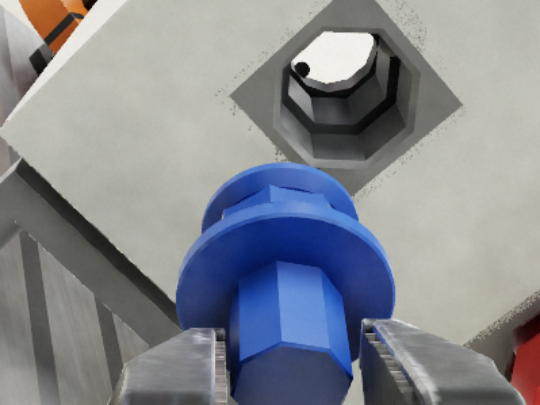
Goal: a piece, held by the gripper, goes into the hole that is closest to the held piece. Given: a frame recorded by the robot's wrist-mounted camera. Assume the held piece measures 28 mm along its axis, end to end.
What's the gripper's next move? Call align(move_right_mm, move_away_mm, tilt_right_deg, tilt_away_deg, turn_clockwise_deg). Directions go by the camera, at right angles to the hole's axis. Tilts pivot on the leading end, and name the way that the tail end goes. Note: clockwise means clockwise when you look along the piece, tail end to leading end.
align(11.0, -2.2, 1, -13, 0)
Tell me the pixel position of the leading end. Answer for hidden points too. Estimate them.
(279, 220)
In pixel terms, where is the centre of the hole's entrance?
(346, 99)
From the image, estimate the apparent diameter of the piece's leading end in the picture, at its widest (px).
147 px
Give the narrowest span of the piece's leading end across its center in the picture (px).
121 px
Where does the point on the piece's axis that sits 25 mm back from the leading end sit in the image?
(289, 367)
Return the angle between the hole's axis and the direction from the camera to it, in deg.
16°
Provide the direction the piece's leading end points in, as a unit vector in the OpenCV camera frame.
[0.01, -0.65, 0.76]
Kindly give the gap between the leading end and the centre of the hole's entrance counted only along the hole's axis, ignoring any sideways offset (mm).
36 mm
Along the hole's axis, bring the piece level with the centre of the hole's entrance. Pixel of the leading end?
(274, 128)
